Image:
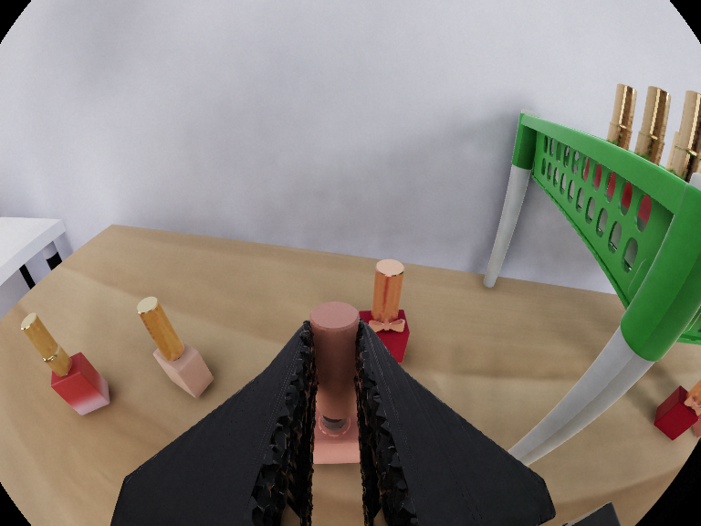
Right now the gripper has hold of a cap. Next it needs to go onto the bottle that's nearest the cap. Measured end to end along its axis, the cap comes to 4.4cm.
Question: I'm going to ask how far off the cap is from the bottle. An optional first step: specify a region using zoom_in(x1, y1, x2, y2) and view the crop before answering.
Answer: zoom_in(280, 340, 400, 460)
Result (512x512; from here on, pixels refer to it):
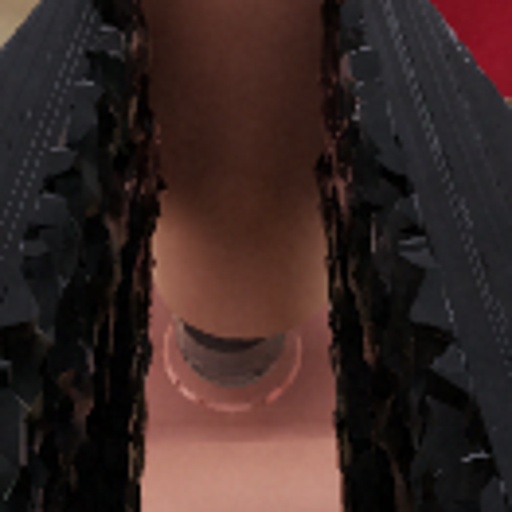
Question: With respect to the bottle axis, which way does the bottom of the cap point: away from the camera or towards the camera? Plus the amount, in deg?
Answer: Towards, 10°
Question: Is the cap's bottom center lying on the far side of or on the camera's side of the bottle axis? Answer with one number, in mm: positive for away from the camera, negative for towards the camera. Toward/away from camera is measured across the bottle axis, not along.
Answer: -0.3
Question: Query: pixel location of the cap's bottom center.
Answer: [245, 265]
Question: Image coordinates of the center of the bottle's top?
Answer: [228, 309]
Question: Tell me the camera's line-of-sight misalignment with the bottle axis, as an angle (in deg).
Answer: 25°
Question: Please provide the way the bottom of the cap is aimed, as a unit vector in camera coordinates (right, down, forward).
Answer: [0.00, 0.91, 0.42]
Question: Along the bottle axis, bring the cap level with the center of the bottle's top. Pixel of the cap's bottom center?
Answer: [248, 311]
